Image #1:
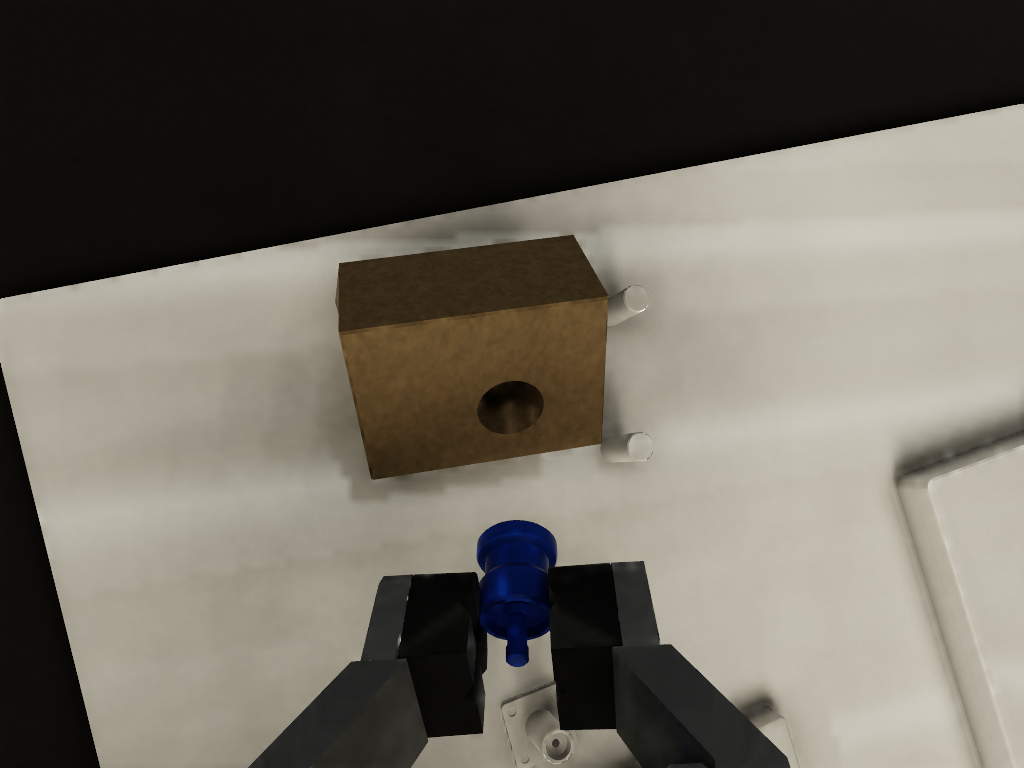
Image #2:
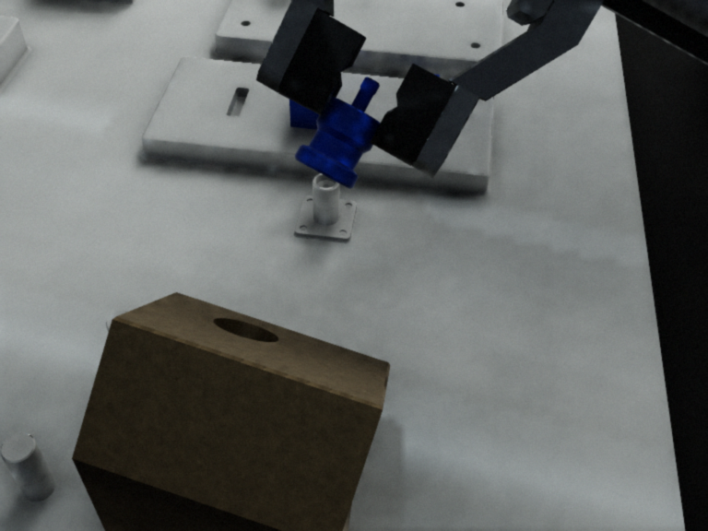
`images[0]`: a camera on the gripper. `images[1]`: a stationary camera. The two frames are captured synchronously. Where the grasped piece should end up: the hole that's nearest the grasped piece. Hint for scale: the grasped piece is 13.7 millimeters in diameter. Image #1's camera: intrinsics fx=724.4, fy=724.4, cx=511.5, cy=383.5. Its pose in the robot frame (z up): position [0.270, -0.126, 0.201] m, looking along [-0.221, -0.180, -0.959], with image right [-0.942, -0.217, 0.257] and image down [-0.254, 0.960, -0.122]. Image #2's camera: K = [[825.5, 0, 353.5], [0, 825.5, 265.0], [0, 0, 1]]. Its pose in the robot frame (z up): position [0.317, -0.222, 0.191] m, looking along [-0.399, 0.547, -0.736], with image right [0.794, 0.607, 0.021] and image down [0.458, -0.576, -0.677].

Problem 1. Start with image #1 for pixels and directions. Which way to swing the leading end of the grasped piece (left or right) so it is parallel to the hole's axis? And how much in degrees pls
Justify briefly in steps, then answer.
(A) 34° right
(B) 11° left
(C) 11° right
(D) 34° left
Leading end at (516, 544)
20 mm back along its center line: (517, 651)
If it were straight, that would be at (542, 647)
The difference has a component of 25.3 px left
At about 6.69 px/mm, that's 25.3 / 6.69 = 3.8 mm
Its back end leans asin(3.8 / 20) = 11° that way, so its leading end points right
=> B
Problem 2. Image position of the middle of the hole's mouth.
(510, 408)
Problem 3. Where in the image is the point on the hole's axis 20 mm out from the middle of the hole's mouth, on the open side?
(529, 473)
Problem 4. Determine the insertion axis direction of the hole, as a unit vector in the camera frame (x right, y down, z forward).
[-0.18, -0.59, 0.78]
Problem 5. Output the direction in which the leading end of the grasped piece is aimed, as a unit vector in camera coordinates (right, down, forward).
[0.00, -0.63, 0.77]
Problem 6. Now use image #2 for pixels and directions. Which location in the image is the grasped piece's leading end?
(322, 174)
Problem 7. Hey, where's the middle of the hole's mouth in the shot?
(246, 329)
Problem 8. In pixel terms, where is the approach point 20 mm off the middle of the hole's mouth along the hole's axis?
(274, 239)
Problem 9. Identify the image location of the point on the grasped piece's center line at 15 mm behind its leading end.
(357, 109)
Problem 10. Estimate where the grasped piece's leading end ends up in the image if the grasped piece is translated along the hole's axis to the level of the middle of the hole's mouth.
(271, 338)
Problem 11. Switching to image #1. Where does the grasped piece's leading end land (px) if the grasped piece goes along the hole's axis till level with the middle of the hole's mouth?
(484, 413)
